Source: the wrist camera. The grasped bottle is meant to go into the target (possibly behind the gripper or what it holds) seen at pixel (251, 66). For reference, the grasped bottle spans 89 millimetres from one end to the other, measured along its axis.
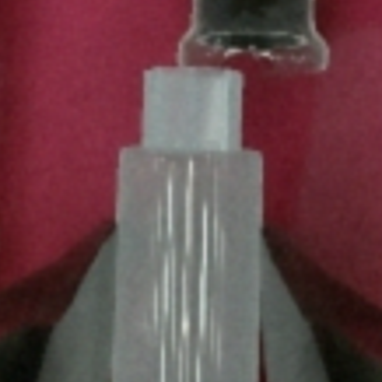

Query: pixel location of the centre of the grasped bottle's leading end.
(193, 72)
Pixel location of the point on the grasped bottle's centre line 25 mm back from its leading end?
(190, 171)
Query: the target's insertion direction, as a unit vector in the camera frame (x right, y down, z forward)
[0.03, -1.00, 0.06]
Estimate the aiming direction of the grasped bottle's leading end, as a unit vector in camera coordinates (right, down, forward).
[0.03, -1.00, 0.05]
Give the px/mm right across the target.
3.9
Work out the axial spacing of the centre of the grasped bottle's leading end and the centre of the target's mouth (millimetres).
2.1
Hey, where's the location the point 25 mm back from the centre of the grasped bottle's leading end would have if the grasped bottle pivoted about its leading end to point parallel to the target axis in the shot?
(190, 171)
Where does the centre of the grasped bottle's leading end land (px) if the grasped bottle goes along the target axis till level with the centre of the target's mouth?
(193, 64)
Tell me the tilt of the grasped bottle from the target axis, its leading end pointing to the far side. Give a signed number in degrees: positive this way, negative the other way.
0
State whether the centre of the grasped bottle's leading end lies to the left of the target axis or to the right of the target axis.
Left
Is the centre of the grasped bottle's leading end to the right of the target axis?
No
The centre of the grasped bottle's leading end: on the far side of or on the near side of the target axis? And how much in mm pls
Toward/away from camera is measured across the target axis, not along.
Hard to tell from this view: probably between 15.0 mm to the near side and 13.0 mm to the far side. I'd look again from closer, or from another side.
